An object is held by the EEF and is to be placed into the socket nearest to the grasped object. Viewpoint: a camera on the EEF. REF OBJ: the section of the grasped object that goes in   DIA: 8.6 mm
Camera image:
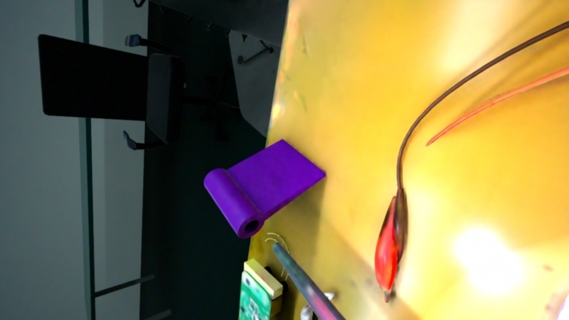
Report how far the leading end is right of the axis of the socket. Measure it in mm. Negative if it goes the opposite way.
4.4
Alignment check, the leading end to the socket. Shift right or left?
left
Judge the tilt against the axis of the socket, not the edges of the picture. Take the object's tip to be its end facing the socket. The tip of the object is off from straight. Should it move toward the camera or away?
away
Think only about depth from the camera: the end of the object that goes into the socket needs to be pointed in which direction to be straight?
Away from the camera
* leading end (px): [275, 245]
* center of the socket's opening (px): [251, 226]
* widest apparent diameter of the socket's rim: 18 px
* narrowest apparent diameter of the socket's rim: 9 px
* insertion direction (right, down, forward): [-0.59, -0.52, 0.62]
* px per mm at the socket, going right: 1.6
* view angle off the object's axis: 71°
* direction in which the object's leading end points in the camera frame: [-0.61, -0.59, 0.53]
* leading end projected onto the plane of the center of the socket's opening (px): [256, 221]
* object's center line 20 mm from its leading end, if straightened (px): [296, 272]
